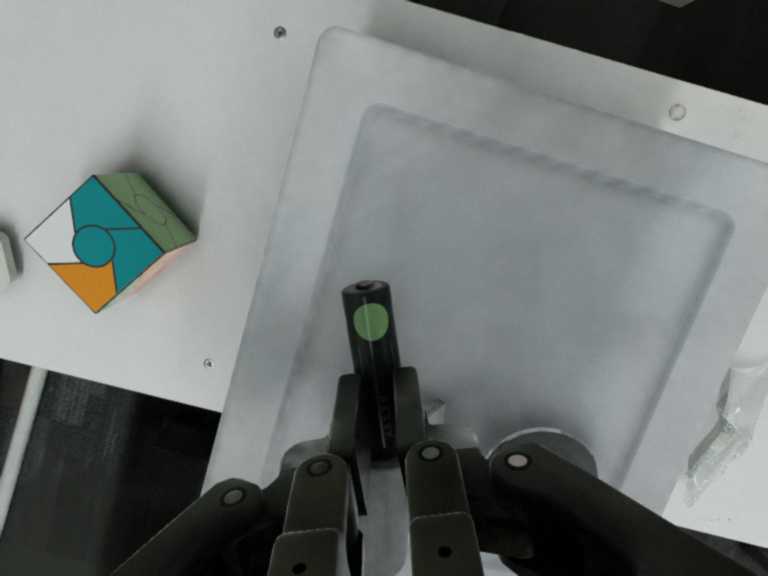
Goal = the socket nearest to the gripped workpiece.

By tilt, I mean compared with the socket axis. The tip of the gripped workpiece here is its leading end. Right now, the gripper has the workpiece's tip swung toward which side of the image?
Right
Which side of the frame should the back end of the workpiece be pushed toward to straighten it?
Right
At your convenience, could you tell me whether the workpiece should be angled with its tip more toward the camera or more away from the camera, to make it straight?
Toward
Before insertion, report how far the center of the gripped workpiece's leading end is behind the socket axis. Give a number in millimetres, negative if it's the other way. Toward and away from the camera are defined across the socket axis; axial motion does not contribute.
0.4
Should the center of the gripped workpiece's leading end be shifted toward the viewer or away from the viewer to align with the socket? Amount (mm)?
Toward, 0.4 mm
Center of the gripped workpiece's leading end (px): [388, 438]
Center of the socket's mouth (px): [375, 447]
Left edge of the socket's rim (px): [351, 445]
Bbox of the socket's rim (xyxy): [351, 435, 400, 460]
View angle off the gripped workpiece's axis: 59.3 degrees
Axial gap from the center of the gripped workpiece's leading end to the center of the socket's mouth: 3.3 mm
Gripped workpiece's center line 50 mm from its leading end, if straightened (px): [403, 281]
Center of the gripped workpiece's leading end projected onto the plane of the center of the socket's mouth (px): [387, 448]
